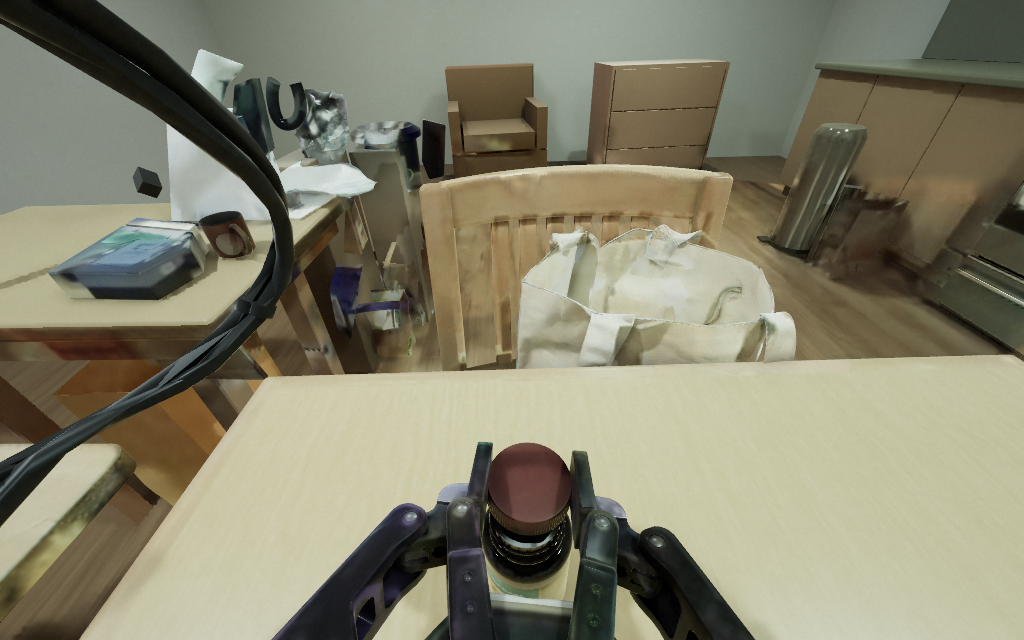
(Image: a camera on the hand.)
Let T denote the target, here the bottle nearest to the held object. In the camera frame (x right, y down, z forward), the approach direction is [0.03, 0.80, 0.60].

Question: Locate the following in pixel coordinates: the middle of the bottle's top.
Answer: (526, 508)

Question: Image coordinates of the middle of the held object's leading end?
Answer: (528, 490)

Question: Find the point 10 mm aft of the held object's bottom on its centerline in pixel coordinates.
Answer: (529, 479)

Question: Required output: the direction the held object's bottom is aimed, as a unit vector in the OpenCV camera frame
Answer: [-0.04, 0.79, 0.61]

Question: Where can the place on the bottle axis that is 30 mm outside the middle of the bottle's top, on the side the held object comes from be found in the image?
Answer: (525, 473)

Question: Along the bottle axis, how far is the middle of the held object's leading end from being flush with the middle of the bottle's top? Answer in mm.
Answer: 3.3 mm

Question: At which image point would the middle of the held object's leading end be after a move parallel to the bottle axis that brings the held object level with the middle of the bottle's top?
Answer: (528, 494)

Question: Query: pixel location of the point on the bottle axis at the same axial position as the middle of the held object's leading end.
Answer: (526, 504)

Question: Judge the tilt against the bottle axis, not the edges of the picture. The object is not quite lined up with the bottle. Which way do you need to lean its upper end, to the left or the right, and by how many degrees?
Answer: To the left, 4.0°

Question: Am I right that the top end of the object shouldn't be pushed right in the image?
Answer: Yes

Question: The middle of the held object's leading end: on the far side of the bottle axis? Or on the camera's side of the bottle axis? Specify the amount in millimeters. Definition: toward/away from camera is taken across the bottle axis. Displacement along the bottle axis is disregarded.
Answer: 7.1 mm to the far side

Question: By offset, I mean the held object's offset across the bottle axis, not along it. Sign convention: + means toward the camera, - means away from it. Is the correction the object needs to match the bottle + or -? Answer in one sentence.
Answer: The correction is +.

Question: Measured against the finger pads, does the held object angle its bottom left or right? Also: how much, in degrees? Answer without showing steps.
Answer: 0.1 deg right

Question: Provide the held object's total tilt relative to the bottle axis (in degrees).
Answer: 4.2
